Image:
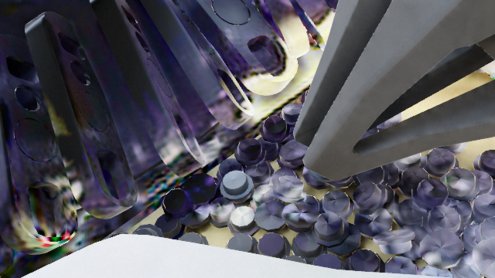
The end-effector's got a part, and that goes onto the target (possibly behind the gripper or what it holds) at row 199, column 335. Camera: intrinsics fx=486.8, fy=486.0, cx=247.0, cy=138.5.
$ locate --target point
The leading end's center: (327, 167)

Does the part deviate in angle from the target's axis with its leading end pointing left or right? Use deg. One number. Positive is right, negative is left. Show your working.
Leading end at (327, 167)
10 mm back along its center line: (326, 147)
If it were straight, that would be at (325, 147)
The difference has a component of 1.4 px right
At about 3.14 px/mm, that's 1.4 / 3.14 = 0.4 mm
Its top leans asin(0.4 / 10) = 2° that way, so its leading end points left
Final answer: -2
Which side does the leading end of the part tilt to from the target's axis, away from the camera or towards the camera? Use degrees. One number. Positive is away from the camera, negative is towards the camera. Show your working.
Leading end at (327, 167)
10 mm back along its center line: (326, 147)
If it were straight, that would be at (325, 147)
The difference has a component of 0.1 px away from the camera
At about 2.26 px/mm, that's 0.1 / 2.26 = 0.0 mm
Its top leans asin(0.0 / 10) = 0° that way
Final answer: 0
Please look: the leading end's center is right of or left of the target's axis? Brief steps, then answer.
Leading end at (327, 167), target at (335, 199)
Gap along the axis ≈ 18.4 mm
Pushed straight on, it lands at (331, 200)
Its miss has a component of 4.4 px left
Scale that way ≈ 2.79 px/mm
Offset = 4.4 / 2.79 = 1.6 mm
Final answer: Left
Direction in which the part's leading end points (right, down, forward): [0.15, 0.70, 0.70]
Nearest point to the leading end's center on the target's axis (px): (332, 166)
